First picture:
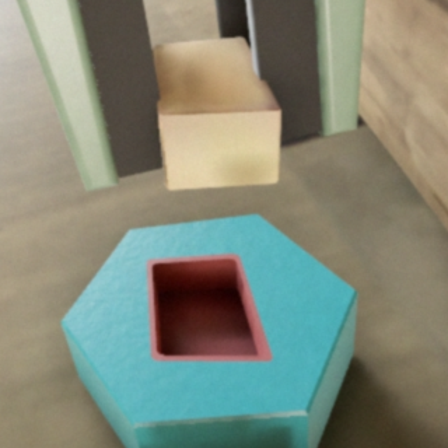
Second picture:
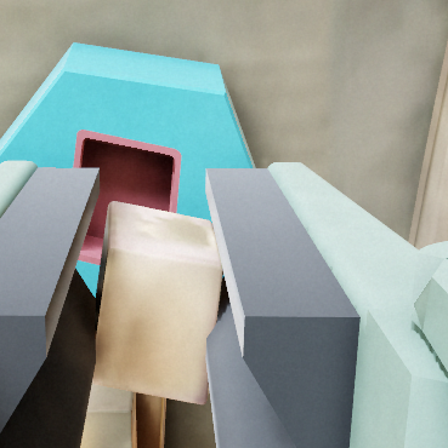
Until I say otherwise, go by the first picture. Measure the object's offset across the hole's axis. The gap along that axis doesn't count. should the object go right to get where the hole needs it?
no
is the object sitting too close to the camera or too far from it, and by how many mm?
too far from the camera, 4 mm
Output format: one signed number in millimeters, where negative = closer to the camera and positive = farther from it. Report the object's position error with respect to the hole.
4
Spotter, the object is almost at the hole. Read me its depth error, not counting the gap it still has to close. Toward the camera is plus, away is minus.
-4 mm
